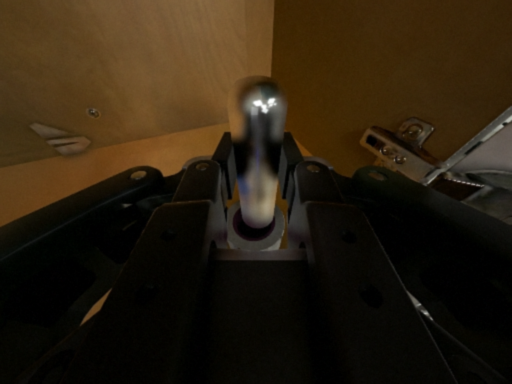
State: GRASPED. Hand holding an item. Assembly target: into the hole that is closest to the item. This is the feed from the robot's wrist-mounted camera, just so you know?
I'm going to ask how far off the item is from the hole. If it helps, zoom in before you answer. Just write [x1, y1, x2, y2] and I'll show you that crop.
[180, 90, 340, 250]
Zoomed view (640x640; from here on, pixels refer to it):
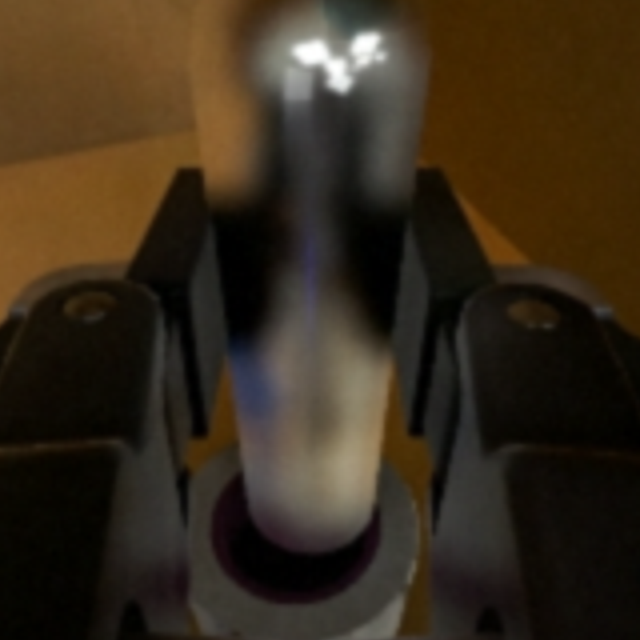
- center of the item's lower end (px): (310, 501)
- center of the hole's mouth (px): (295, 521)
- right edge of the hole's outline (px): (368, 519)
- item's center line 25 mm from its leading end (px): (310, 421)
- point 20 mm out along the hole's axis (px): (292, 467)
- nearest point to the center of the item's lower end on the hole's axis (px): (295, 519)
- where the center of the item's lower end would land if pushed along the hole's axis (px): (310, 504)
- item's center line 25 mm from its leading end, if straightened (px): (309, 428)
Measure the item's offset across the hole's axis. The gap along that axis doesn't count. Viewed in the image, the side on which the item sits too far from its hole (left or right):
Right
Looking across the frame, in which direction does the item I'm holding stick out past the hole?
To the right.
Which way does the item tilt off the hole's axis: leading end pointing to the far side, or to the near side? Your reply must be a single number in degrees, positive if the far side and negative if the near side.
-4
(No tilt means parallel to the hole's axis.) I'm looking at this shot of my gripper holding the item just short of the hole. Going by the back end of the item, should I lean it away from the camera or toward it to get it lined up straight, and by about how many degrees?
Toward the camera, 4°
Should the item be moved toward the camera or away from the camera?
toward the camera
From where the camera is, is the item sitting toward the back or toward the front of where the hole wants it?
back
